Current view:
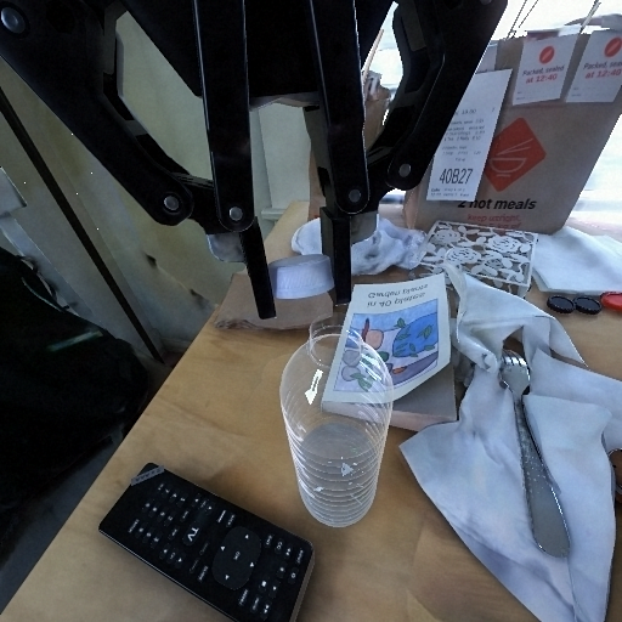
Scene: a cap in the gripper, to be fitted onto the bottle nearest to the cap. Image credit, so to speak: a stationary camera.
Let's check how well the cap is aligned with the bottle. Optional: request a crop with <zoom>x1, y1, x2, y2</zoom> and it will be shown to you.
<zoom>220, 260, 390, 430</zoom>
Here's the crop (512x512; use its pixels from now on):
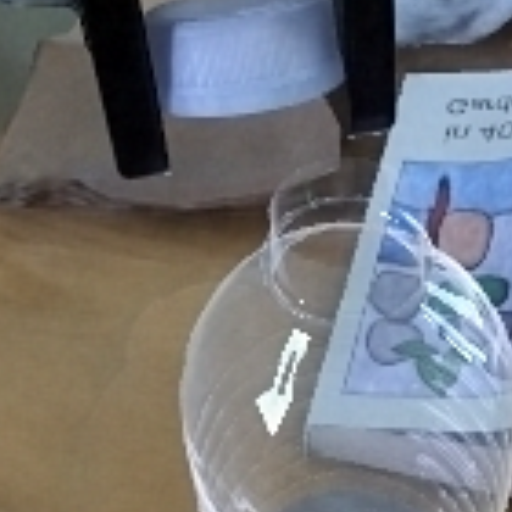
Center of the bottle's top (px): (347, 252)
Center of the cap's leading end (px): (247, 85)
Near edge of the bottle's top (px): (354, 322)
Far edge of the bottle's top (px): (341, 192)
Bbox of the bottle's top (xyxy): [261, 193, 435, 322]
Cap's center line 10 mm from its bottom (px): (237, 15)
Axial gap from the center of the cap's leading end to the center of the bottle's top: 0.0304 m
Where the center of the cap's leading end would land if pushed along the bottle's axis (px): (262, 235)
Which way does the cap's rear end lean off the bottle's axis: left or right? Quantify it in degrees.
4° left
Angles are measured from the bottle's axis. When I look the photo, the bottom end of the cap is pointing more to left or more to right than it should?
right
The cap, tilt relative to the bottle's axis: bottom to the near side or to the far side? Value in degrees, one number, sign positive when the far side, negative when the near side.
-22
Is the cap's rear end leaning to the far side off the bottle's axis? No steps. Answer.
Yes
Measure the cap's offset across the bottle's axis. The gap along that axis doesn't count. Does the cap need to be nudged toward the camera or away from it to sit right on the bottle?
Toward it
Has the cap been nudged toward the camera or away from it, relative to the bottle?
Away from it
